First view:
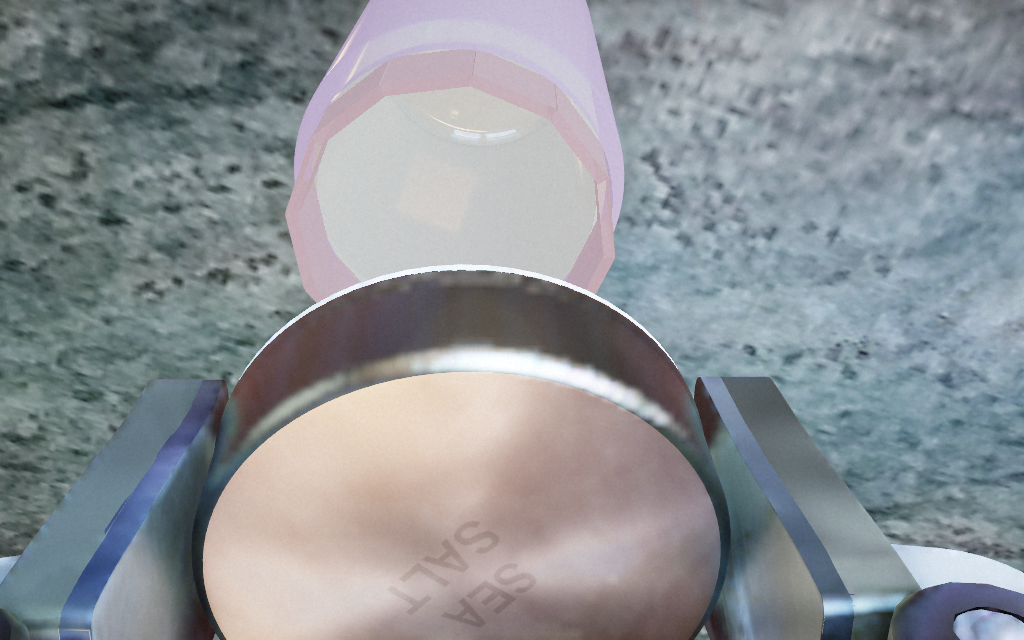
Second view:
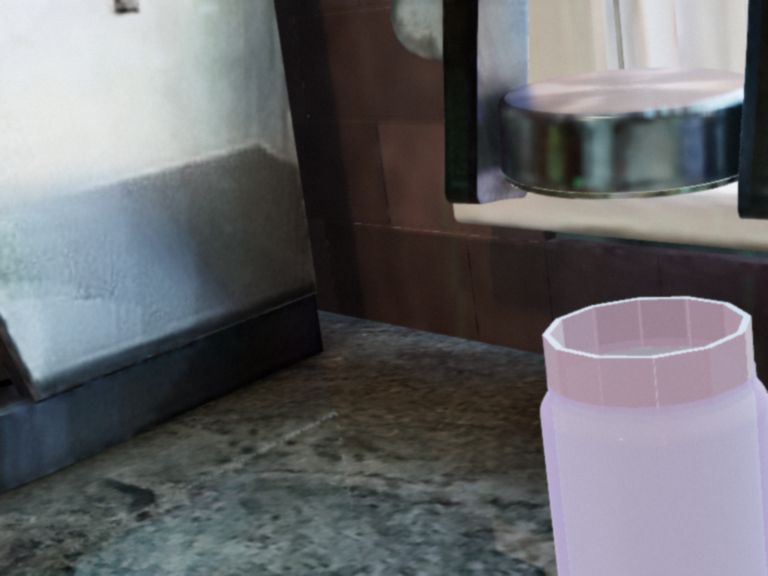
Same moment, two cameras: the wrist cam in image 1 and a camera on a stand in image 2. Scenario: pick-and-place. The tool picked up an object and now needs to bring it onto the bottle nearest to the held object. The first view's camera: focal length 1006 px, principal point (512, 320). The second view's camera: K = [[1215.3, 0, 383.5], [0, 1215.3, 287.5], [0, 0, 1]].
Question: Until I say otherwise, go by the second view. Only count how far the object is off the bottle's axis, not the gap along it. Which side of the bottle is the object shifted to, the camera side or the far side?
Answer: The camera side, 9.6 mm.

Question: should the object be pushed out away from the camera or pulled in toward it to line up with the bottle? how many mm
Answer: pushed out away from the camera, 9.6 mm

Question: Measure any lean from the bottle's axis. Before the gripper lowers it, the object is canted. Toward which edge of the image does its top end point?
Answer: Right

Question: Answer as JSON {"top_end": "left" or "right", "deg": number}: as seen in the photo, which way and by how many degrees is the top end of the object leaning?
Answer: {"top_end": "right", "deg": 3}

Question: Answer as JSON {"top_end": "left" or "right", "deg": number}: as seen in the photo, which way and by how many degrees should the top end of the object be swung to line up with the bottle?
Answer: {"top_end": "left", "deg": 3}

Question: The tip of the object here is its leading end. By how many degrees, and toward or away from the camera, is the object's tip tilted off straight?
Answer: 4 degrees, away from the camera.
